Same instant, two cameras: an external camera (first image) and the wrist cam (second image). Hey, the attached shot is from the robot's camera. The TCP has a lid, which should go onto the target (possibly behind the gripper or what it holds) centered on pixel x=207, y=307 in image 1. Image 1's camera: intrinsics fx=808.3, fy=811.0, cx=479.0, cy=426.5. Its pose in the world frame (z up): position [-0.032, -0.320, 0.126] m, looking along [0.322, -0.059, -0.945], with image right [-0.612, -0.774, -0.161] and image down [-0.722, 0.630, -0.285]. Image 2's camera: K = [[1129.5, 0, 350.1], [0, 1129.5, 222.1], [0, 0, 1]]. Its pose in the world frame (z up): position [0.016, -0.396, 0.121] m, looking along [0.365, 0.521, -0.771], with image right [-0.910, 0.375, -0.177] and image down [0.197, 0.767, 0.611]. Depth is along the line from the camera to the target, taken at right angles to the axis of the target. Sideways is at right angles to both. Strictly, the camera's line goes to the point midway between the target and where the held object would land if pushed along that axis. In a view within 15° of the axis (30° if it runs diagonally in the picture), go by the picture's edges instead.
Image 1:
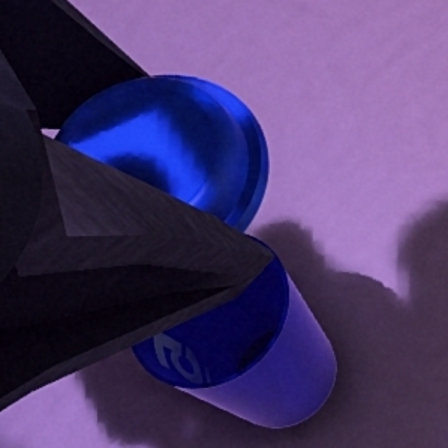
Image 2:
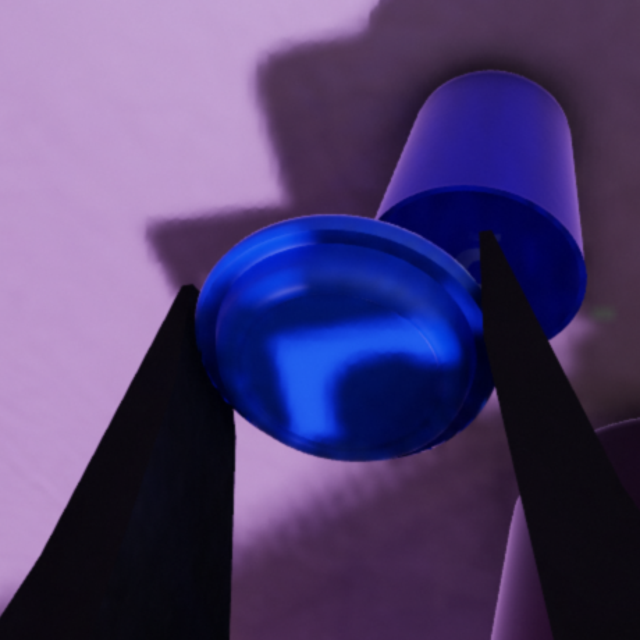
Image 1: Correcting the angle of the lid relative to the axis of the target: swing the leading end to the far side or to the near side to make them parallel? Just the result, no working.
near side
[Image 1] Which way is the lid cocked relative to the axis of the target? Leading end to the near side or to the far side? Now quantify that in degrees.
far side, 3.6°
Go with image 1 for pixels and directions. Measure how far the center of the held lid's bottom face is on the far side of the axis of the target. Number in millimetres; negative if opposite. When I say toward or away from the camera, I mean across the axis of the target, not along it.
10.9
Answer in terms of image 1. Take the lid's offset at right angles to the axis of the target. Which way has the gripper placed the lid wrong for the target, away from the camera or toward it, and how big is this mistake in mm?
Away from the camera, 10.9 mm.
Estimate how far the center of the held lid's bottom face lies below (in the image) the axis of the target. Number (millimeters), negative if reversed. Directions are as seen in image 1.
-9.2
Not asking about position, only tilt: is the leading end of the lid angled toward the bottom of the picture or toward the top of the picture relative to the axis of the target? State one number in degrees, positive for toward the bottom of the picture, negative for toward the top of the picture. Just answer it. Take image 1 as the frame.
3.2
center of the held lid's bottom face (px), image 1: [157, 181]
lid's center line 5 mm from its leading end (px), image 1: [142, 163]
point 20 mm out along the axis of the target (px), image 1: [145, 251]
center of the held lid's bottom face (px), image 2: [347, 338]
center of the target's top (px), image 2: [471, 276]
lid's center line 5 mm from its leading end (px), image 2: [341, 364]
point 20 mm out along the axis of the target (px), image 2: [456, 382]
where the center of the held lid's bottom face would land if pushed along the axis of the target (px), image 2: [370, 249]
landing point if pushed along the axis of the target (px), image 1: [208, 236]
